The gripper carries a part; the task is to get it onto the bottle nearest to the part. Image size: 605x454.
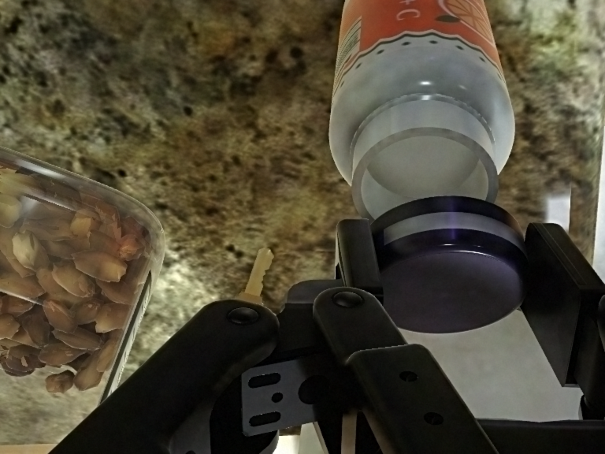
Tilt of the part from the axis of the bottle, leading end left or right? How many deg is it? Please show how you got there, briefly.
Leading end at (439, 245)
10 mm back along its center line: (443, 279)
If it were straight, that would be at (442, 273)
The difference has a component of 0.5 px right
At about 4.26 px/mm, that's 0.5 / 4.26 = 0.1 mm
Its back end leans asin(0.1 / 10) = 1° that way, so its leading end points left
Answer: Left, 1 degree
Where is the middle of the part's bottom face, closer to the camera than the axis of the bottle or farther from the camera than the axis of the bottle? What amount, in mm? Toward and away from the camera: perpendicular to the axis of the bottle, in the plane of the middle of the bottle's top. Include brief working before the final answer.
Leading end at (439, 245), bottle at (423, 189)
Gap along the axis ≈ 7.6 mm
Pushed straight on, it lands at (438, 226)
Its miss has a component of 37.8 px farther from the camera
Scale that way ≈ 3.13 px/mm
Offset = 37.8 / 3.13 = 12.1 mm
Answer: Farther, 12.1 mm
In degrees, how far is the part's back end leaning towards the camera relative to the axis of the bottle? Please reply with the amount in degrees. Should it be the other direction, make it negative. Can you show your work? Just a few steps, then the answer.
If it were straight, the part would be seen about 41° from end-on
It's seen about 54° from end-on
Its back end leans 54 - 41 = 13° farther from the camera, so its leading end points closer to the camera
Answer: -13
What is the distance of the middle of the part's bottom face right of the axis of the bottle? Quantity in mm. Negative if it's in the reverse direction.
2.8
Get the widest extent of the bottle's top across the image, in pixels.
148 px
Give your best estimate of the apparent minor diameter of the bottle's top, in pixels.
116 px
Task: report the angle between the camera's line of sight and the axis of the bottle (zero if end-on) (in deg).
36 degrees
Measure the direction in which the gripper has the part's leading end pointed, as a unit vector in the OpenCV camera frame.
[0.04, -0.79, 0.61]
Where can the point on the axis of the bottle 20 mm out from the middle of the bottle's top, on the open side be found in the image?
(427, 242)
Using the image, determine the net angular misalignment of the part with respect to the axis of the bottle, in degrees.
13 degrees
